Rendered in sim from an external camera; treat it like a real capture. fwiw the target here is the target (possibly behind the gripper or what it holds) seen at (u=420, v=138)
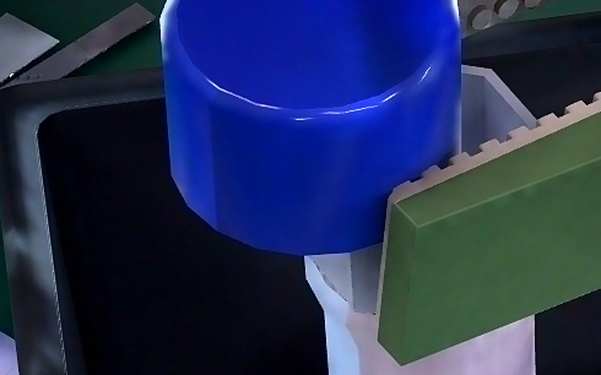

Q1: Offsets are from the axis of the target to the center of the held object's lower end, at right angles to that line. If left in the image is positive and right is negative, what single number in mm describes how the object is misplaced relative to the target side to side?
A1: +12.6 mm
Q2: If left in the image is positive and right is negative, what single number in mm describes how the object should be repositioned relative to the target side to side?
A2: -12.6 mm
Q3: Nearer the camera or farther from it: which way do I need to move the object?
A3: Farther from it.
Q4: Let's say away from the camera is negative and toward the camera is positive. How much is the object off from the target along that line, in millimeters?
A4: +8.6 mm
